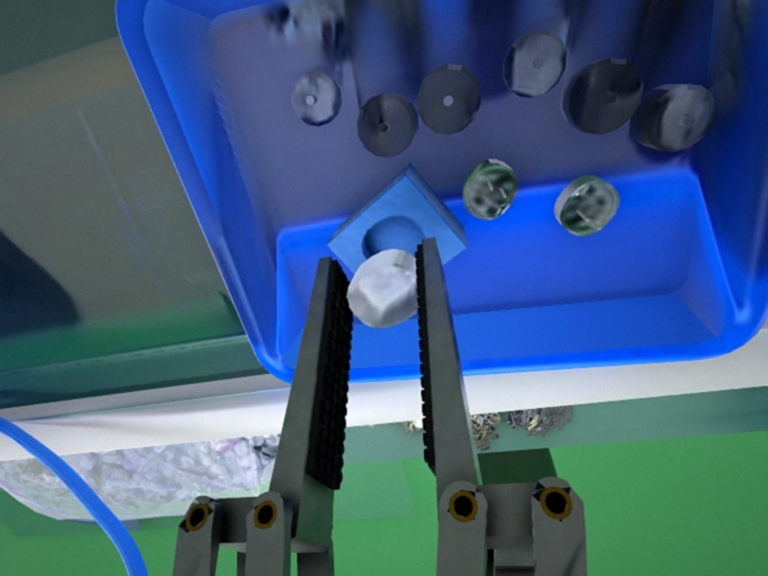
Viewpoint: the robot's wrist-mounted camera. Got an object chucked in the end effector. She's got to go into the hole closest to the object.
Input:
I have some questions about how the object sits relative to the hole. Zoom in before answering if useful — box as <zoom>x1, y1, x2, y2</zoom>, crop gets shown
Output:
<zoom>320, 180, 500, 360</zoom>
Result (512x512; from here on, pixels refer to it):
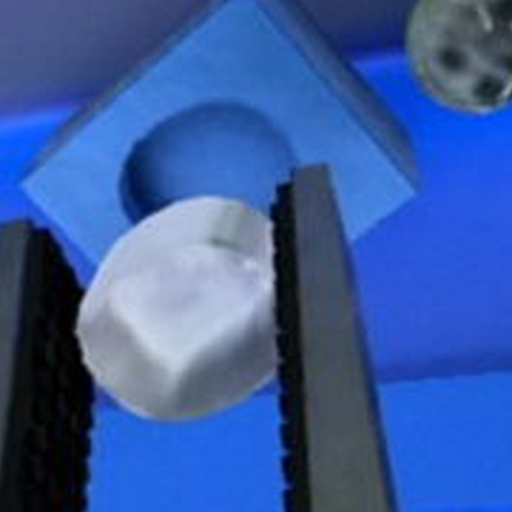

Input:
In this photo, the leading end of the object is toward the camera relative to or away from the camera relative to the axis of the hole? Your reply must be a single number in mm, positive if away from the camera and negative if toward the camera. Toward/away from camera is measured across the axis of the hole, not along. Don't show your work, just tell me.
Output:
0.6
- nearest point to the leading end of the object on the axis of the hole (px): [180, 277]
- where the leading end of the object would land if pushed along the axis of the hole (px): [222, 191]
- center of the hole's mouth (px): [208, 184]

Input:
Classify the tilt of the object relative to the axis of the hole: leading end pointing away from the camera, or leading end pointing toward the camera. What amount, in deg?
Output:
toward, 0.4°

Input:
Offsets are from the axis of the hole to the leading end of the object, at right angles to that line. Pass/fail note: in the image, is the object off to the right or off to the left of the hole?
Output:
Off to the right
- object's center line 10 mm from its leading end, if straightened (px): [189, 318]
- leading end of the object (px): [198, 286]
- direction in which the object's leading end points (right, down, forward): [0.13, -0.43, 0.89]
